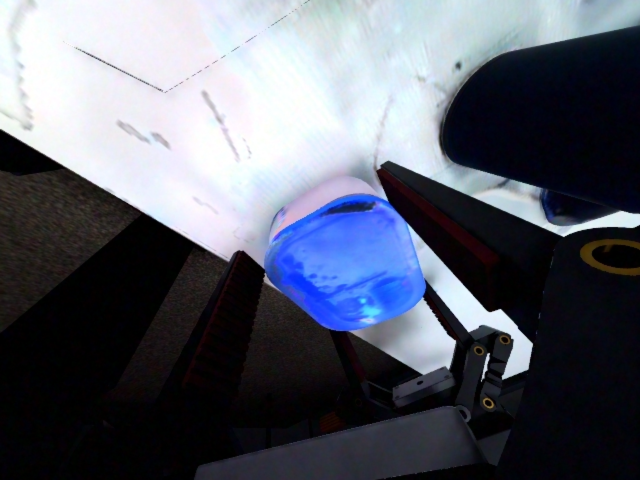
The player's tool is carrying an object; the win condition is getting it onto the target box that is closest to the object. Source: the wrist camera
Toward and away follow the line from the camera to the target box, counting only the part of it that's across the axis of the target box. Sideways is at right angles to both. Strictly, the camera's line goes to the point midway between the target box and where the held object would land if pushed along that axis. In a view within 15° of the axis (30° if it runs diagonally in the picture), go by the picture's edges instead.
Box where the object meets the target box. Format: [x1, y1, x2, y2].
[250, 70, 560, 380]
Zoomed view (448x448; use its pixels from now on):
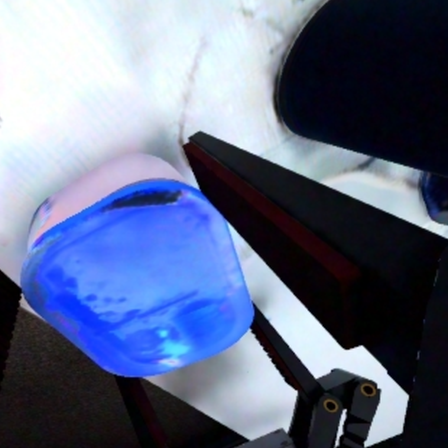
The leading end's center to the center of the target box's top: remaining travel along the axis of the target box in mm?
5.6 mm
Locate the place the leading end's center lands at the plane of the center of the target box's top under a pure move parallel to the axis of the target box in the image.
[145, 294]
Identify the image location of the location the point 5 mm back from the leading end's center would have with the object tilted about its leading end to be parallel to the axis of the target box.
[151, 309]
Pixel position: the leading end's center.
[148, 302]
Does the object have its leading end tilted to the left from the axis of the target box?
no
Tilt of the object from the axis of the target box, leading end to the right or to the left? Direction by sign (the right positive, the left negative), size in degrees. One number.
+5
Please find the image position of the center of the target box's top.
[146, 294]
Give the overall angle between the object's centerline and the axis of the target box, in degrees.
5 deg
